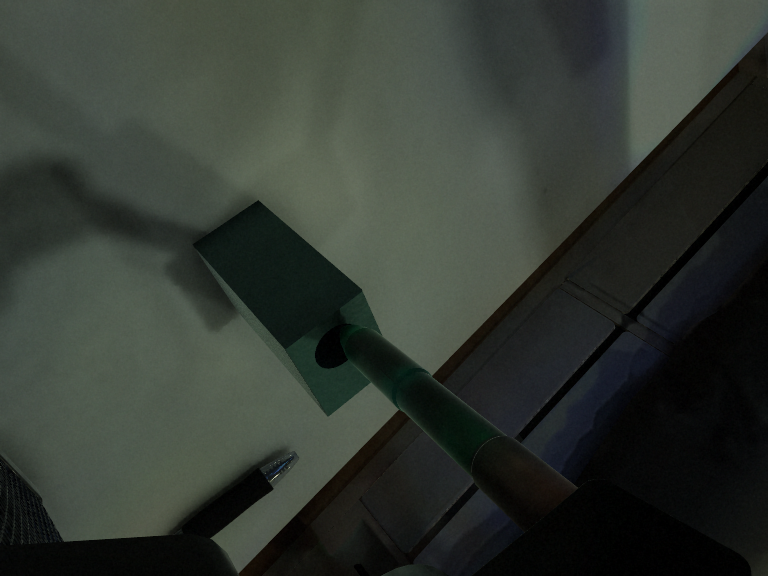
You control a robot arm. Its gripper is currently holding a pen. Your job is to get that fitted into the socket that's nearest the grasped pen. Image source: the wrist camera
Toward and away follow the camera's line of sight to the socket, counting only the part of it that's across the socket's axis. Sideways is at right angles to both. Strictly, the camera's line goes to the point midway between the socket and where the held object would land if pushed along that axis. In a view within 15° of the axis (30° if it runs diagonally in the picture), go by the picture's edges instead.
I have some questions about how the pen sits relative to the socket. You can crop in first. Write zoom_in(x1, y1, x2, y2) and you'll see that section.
zoom_in(270, 270, 450, 450)
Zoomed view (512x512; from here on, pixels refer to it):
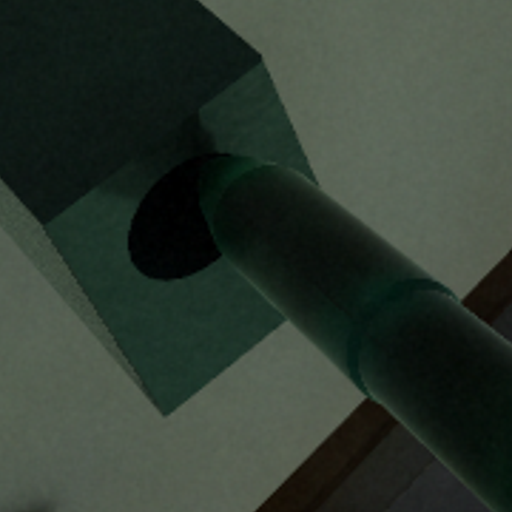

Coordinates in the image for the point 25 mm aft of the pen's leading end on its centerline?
(318, 263)

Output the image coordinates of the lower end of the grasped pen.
(213, 173)

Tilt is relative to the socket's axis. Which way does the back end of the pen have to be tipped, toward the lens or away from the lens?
Away from the lens

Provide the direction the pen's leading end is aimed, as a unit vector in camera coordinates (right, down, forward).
[-0.40, -0.24, 0.89]

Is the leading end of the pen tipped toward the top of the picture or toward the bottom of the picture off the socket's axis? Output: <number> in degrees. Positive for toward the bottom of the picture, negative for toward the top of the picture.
1

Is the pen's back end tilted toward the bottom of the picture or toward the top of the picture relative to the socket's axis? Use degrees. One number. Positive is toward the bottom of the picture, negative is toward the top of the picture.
-1

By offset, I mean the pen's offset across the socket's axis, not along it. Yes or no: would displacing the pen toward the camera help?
No

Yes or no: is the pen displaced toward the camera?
Yes

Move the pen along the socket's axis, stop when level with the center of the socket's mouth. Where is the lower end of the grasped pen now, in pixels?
(204, 164)

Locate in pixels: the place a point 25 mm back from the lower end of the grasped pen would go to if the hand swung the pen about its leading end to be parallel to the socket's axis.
(373, 327)

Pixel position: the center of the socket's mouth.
(193, 217)
